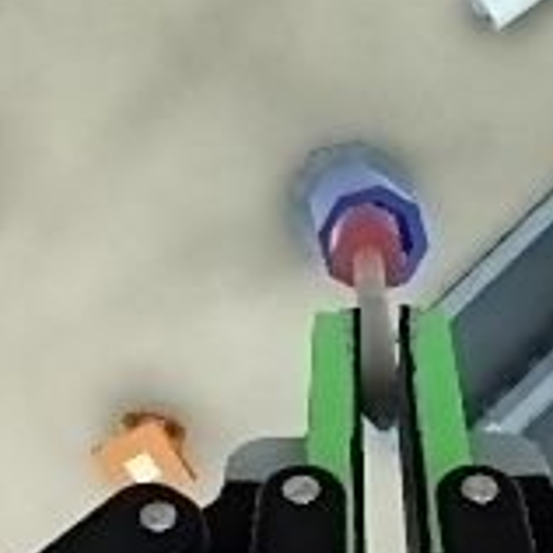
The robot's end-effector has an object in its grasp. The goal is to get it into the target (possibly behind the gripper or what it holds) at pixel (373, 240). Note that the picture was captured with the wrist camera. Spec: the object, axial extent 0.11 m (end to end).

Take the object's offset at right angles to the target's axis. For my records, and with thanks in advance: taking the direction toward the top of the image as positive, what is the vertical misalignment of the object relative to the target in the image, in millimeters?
+2.5 mm
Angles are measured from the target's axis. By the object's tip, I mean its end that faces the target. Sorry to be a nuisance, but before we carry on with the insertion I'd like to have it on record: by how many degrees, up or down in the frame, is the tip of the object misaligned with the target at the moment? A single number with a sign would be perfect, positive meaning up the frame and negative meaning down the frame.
+7°
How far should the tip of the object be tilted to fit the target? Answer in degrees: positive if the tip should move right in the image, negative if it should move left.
-4°
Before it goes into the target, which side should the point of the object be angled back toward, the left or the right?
It should be angled back toward the left.
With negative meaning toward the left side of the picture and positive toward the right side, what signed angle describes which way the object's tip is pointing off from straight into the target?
+4°
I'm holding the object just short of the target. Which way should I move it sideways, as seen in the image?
Right.
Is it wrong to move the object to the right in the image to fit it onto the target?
No
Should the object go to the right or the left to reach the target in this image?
The right
